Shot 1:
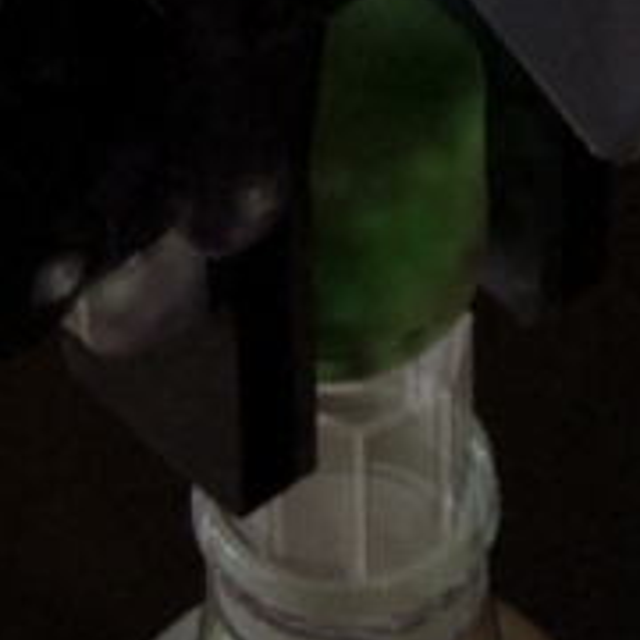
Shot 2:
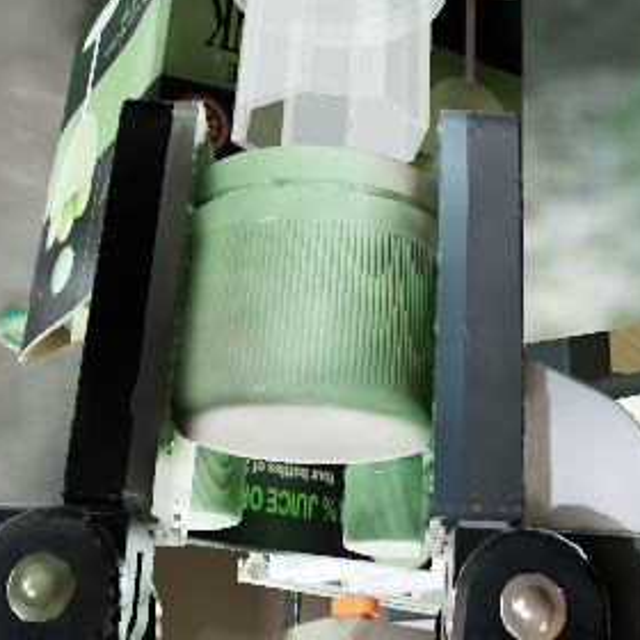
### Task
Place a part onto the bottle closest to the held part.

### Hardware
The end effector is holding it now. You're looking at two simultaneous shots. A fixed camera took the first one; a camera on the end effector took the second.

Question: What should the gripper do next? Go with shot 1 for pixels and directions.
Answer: It's lined up and straight, so slide it straight on.

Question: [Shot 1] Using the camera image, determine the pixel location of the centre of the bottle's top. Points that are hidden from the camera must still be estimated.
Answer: [341, 335]

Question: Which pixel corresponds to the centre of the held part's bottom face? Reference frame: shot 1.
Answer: [320, 258]

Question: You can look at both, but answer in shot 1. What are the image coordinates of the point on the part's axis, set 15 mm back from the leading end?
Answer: [319, 137]

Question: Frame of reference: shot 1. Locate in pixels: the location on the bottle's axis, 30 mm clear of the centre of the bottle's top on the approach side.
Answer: [335, 91]

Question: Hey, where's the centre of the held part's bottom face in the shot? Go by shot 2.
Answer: [319, 200]

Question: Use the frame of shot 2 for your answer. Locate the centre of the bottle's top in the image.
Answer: [328, 134]

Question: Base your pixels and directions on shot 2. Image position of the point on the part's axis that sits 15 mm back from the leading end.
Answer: [310, 350]

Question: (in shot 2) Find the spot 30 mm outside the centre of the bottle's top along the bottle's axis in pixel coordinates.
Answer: [310, 428]

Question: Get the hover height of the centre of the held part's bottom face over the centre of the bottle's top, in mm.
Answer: 8

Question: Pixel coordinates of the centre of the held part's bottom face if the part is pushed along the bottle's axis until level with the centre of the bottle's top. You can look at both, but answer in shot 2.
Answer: [324, 125]

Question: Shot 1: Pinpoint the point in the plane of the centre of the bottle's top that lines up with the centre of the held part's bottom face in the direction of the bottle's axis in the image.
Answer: [322, 323]
